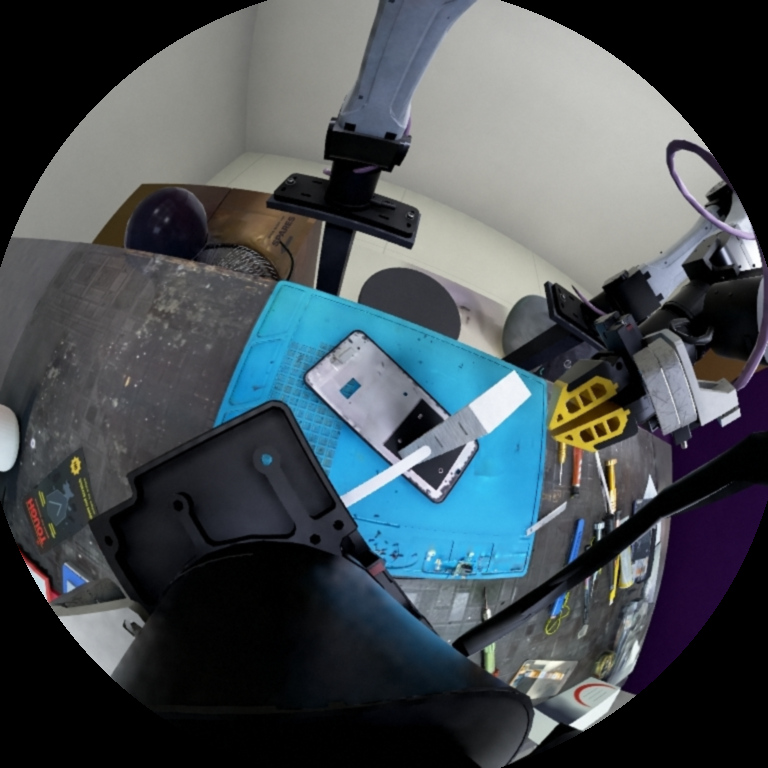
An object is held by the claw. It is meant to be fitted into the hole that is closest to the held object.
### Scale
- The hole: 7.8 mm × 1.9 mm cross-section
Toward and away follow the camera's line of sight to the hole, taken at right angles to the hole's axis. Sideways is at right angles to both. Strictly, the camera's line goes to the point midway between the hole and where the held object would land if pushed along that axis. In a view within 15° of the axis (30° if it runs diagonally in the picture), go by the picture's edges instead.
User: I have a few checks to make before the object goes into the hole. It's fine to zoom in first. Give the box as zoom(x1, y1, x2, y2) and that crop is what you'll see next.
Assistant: zoom(390, 390, 490, 490)
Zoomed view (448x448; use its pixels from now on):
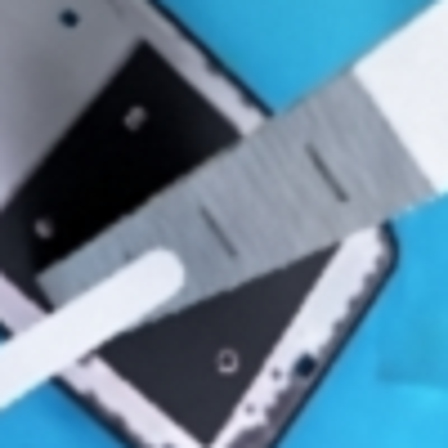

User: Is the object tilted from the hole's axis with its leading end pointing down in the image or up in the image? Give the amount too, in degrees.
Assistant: down, 2 degrees

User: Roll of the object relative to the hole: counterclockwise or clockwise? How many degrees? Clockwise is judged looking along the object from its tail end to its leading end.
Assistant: Unclear from this view: probably between 39 degrees clockwise and 2 degrees counterclockwise. I'd look again from closer, or from another side.
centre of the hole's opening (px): (217, 231)
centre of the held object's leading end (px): (178, 261)
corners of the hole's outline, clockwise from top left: (198, 209), (203, 205), (236, 253), (230, 256)
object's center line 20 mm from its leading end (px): (57, 340)
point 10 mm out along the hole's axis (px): (161, 271)
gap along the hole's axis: 5.6 mm
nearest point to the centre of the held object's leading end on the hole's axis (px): (186, 253)
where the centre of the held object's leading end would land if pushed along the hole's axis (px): (209, 239)
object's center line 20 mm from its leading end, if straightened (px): (62, 343)
